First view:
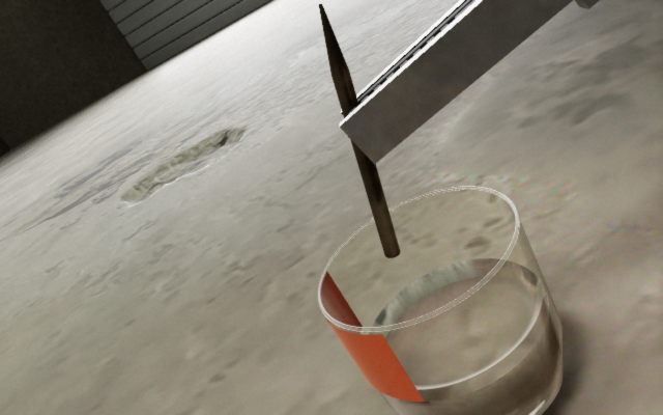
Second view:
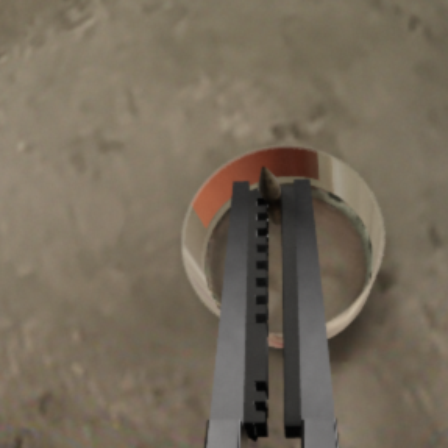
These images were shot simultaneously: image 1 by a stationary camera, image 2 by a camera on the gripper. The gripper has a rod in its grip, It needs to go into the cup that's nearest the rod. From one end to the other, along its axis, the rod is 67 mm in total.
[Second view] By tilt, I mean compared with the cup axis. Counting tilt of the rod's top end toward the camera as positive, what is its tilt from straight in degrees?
12°
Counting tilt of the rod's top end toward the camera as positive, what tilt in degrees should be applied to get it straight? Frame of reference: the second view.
-12°
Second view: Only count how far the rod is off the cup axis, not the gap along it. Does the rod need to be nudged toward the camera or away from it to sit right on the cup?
Toward it
